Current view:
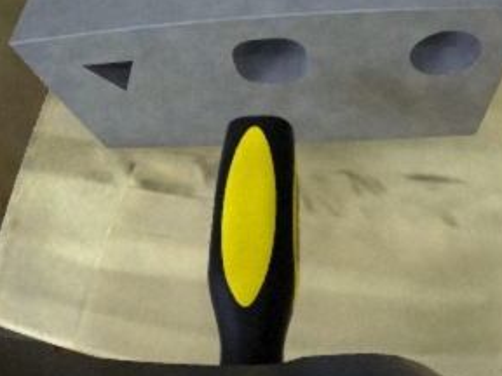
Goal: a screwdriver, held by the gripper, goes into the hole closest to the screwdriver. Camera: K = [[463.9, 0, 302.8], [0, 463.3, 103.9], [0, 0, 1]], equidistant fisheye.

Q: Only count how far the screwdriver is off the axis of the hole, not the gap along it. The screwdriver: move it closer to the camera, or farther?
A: Farther
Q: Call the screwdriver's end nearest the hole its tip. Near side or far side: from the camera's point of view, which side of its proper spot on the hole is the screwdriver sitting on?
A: Near side
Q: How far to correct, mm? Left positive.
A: -2 mm
